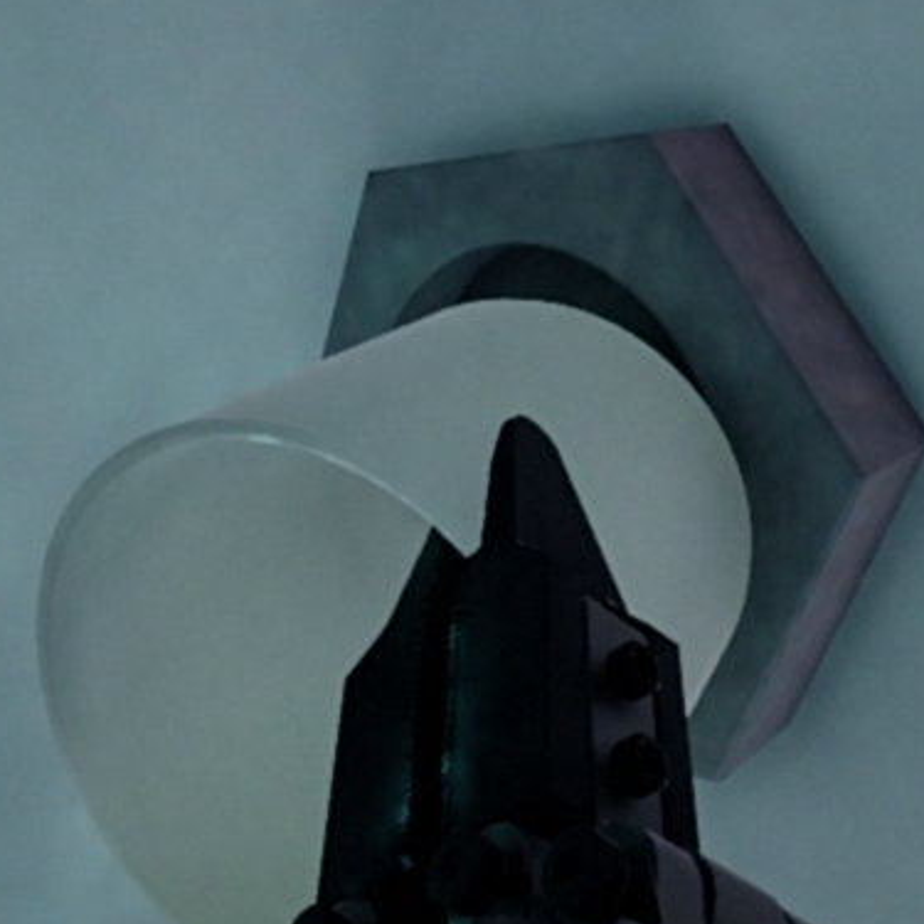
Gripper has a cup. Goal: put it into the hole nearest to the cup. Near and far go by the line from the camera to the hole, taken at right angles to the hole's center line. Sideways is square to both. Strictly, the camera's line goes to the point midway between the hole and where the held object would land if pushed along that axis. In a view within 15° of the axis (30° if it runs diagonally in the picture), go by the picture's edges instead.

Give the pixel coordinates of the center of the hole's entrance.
(531, 460)
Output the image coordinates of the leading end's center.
(539, 509)
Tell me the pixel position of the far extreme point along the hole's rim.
(396, 519)
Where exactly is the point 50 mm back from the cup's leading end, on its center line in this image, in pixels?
(394, 638)
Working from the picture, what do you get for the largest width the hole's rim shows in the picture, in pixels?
442 px
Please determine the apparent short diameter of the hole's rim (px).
329 px
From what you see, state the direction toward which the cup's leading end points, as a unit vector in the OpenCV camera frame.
[0.44, -0.25, 0.86]
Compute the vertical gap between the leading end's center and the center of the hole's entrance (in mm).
9.7 mm
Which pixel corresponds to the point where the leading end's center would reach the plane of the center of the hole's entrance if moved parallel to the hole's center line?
(572, 494)
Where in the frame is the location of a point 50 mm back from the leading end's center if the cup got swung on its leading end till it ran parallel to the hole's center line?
(326, 605)
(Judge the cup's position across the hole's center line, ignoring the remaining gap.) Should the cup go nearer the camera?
No
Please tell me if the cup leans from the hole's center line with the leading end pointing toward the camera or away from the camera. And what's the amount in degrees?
away, 11°
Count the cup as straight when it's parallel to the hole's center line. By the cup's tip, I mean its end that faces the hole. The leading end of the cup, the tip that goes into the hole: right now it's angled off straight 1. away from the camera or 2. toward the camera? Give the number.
1
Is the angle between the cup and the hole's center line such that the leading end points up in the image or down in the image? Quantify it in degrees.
up, 9°
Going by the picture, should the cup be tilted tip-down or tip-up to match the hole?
tip-down
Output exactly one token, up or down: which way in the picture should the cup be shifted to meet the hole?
up
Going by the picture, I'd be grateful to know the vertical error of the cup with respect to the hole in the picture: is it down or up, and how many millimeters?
Down, 8.5 mm
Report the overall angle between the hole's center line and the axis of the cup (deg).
14°
